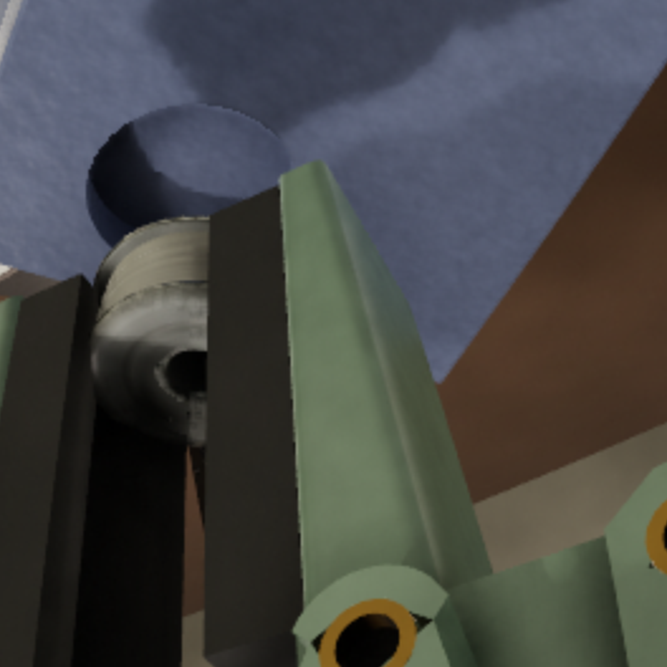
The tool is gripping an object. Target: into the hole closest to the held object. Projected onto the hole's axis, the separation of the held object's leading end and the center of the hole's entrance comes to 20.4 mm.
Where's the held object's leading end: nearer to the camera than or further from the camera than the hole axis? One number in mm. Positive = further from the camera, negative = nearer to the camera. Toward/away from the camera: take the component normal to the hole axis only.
-1.8

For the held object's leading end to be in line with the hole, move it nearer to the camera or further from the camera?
further

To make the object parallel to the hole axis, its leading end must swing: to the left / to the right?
left

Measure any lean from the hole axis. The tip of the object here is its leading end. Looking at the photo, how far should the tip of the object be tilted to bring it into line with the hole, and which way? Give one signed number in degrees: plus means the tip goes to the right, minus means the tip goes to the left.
-3.9°
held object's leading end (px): [198, 295]
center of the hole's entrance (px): [191, 194]
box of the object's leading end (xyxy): [93, 211, 302, 371]
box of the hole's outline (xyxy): [85, 104, 296, 275]
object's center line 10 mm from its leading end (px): [195, 361]
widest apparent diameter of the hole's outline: 211 px
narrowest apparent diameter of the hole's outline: 170 px
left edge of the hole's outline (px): [86, 201]
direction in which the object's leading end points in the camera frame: [0.00, -0.67, 0.75]
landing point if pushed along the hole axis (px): [190, 182]
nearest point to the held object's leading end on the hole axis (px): [199, 308]
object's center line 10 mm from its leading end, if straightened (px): [202, 362]
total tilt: 4.0°
